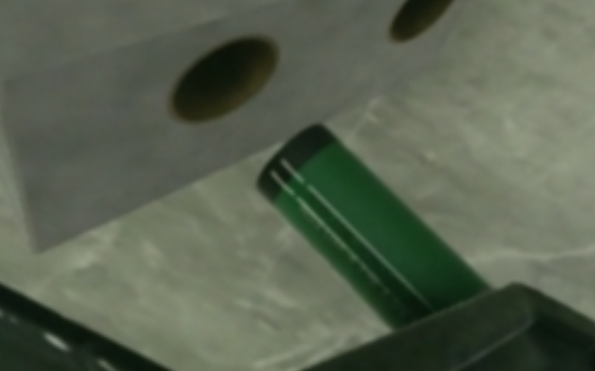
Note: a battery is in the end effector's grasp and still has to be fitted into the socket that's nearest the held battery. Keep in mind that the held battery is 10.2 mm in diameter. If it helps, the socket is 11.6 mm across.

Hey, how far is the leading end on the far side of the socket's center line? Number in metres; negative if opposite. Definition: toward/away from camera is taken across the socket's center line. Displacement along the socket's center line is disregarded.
0.007

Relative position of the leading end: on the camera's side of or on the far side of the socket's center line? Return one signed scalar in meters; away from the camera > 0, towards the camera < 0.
0.007

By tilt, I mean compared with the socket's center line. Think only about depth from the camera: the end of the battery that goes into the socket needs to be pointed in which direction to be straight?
Away from the camera

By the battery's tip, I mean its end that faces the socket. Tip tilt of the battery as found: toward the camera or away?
As found, the tip is tilted 6° toward the camera.

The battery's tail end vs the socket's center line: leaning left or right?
right

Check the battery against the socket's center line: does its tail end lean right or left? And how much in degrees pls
right, 8 degrees

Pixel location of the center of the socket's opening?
(226, 81)

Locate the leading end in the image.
(286, 153)

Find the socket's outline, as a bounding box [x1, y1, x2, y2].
[172, 39, 274, 120]

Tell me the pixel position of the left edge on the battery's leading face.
(251, 187)

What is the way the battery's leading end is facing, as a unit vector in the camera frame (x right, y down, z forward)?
[-0.72, -0.66, 0.22]

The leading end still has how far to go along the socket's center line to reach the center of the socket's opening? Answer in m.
0.008 m

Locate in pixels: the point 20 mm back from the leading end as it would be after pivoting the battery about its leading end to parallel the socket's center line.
(402, 307)

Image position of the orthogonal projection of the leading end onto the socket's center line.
(266, 135)

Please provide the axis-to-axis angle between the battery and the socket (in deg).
10 degrees

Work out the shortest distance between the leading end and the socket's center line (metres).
0.007 m
